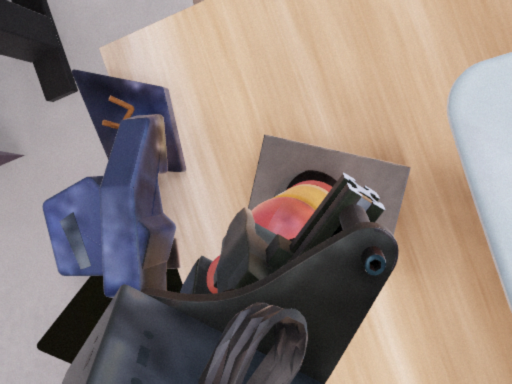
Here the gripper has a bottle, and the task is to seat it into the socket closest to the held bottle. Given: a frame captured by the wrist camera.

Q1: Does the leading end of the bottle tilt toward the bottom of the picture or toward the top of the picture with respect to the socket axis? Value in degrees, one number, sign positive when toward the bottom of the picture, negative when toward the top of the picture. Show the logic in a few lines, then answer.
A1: Leading end at x=313, y=214
30 mm back along its center line: x=297, y=228
If it were straight, that would be at x=304, y=221
The difference has a component of 6.8 px toward the bottom of the picture
At about 2.36 px/mm, that's 6.8 / 2.36 = 2.9 mm
Its back end leans asin(2.9 / 30) = 6° that way, so its leading end points toward the top of the picture
Answer: -6
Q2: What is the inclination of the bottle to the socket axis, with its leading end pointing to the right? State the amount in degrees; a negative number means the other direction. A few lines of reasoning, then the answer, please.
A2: Leading end at x=313, y=214
30 mm back along its center line: x=297, y=228
If it were straight, that would be at x=304, y=221
The difference has a component of 6.5 px to the left
At about 2.36 px/mm, that's 6.5 / 2.36 = 2.8 mm
Its back end leans asin(2.8 / 30) = 5° that way, so its leading end points to the right
Answer: 5
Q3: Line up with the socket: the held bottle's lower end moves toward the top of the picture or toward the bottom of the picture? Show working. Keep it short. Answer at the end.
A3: Leading end at x=313, y=214, socket at x=309, y=208
Gap along the axis ≈ 3.4 mm
Pushed straight in, it lands at x=314, y=213
Its miss has a component of 5.0 px toward the bottom of the picture
Scale that way ≈ 2.09 px/mm
Offset = 5.0 / 2.09 = 2.4 mm
Answer: up
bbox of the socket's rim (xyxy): [272, 170, 348, 246]
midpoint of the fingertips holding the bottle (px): x=250, y=262
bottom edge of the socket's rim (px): x=309, y=247
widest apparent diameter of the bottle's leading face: 70 px
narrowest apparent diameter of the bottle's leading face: 66 px
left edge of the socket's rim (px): x=272, y=208
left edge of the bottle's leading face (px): x=280, y=213
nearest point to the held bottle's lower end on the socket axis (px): x=308, y=209
